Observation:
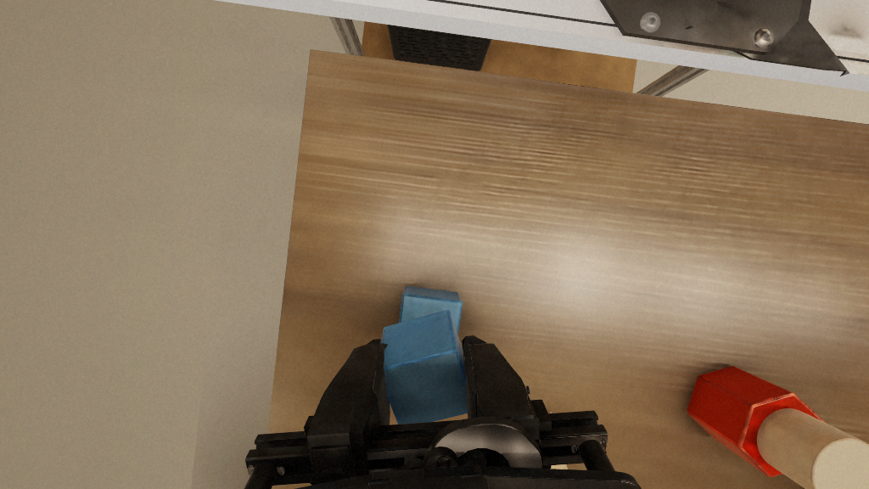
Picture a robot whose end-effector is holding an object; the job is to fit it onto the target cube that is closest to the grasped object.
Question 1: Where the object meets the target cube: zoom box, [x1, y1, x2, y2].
[340, 240, 510, 410]
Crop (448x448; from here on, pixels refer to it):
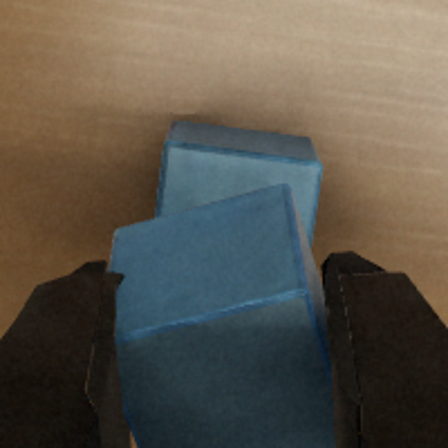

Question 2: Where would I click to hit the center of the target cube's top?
x=234, y=232

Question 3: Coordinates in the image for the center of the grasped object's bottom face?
x=225, y=276

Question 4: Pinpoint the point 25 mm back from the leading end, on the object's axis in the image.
x=227, y=383

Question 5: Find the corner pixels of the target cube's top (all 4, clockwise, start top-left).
x=162, y=140, x=325, y=159, x=304, y=323, x=143, y=304

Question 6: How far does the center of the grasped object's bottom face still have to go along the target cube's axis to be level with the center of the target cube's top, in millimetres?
Hard to tell from nearly end-on: about 25 to 47 mm. A look from the side would settle it.

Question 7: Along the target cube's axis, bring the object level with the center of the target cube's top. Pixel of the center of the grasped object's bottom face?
x=225, y=230

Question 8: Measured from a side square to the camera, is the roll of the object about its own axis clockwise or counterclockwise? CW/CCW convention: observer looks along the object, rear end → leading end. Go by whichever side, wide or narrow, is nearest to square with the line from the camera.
counterclockwise

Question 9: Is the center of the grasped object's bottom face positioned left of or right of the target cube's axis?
left

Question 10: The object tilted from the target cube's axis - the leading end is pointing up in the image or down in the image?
up

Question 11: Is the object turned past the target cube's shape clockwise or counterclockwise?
counterclockwise

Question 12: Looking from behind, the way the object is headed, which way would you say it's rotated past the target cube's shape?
Counterclockwise.

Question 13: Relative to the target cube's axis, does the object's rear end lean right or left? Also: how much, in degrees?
right, 1°
